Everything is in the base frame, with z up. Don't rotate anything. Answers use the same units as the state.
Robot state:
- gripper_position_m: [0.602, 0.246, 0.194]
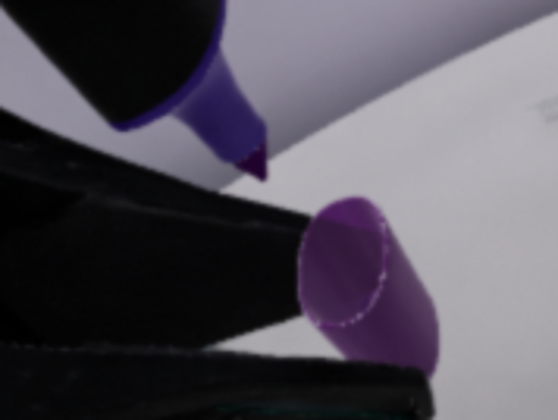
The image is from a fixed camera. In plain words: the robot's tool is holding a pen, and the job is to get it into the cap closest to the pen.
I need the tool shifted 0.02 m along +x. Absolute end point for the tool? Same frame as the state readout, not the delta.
[0.622, 0.246, 0.194]
